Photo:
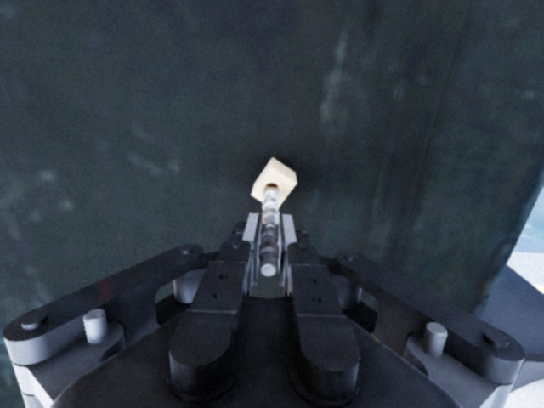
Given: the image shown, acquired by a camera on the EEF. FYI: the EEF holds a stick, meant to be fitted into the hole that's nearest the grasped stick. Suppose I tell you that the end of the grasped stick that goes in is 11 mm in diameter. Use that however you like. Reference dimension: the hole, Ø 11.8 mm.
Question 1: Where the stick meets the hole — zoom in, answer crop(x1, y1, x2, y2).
crop(230, 150, 330, 250)
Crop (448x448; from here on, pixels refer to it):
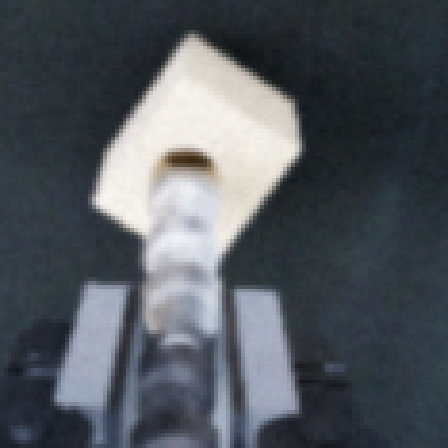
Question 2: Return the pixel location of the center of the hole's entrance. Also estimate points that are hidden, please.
[185, 183]
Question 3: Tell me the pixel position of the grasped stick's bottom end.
[184, 197]
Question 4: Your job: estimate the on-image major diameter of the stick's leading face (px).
71 px
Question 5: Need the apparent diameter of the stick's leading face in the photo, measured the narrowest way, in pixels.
63 px
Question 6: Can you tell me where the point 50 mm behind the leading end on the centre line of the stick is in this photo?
[176, 380]
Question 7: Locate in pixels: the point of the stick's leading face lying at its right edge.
[219, 200]
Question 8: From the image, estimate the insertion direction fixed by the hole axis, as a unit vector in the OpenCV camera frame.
[0.04, -0.38, 0.92]
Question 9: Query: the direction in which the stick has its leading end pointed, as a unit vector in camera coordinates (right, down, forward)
[0.02, -0.48, 0.88]
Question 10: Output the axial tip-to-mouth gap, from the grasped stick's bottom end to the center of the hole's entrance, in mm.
4.6 mm
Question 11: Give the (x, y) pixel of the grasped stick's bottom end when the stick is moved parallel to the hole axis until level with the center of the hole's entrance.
[185, 187]
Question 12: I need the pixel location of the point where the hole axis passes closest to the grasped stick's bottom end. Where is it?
[184, 193]
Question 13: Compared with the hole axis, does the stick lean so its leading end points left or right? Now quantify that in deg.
Left, 2 degrees
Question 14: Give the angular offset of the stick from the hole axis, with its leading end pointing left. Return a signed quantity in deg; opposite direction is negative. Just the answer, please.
2
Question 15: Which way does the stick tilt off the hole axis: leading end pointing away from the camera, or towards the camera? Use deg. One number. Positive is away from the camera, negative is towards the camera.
-6
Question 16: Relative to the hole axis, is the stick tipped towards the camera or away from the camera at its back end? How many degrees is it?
Away, 6 degrees
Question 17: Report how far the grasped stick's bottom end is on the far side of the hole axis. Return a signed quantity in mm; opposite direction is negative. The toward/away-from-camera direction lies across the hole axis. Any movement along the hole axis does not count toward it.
0.5
